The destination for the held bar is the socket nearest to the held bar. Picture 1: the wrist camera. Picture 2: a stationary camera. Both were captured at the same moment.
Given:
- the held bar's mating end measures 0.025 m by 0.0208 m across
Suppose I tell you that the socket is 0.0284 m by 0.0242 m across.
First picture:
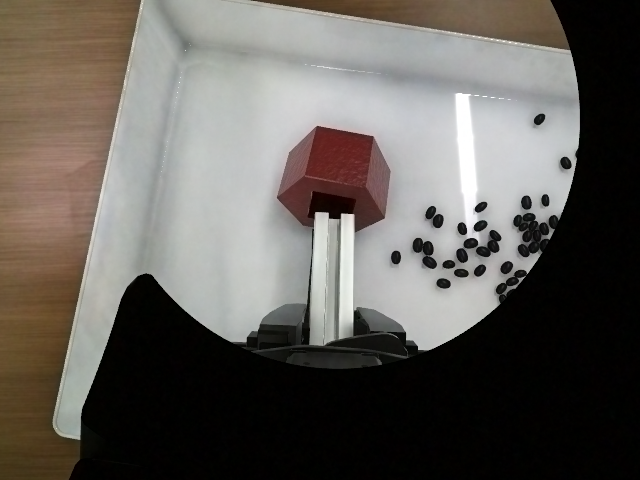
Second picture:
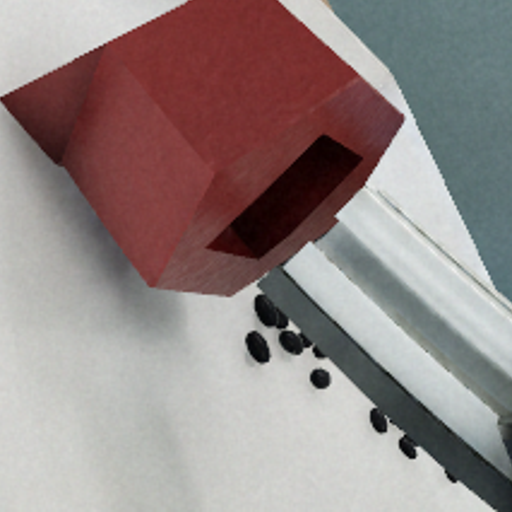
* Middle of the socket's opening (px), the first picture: [330, 208]
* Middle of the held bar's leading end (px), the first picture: [332, 223]
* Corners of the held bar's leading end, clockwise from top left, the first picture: [313, 210], [354, 212], [349, 234], [312, 232]
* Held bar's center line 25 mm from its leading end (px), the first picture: [330, 267]
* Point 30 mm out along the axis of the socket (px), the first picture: [320, 259]
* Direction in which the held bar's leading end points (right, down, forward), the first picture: [0.04, -0.90, 0.42]
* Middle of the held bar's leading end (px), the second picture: [323, 235]
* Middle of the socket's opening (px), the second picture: [289, 202]
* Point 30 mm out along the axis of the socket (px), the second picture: [405, 318]
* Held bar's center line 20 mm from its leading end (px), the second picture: [403, 312]
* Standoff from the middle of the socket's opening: 8.2 mm
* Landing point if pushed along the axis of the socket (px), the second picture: [293, 204]
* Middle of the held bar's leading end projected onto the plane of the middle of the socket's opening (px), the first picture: [334, 210]
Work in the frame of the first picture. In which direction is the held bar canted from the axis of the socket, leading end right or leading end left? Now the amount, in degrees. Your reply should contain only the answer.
7.9 deg left
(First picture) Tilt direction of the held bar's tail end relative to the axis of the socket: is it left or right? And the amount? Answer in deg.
7.9 deg right
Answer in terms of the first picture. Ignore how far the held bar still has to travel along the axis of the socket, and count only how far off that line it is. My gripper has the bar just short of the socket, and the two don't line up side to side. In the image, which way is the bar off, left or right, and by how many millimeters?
Right, 2.4 mm
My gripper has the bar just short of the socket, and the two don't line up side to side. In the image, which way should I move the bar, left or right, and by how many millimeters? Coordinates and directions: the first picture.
Left, 2.4 mm
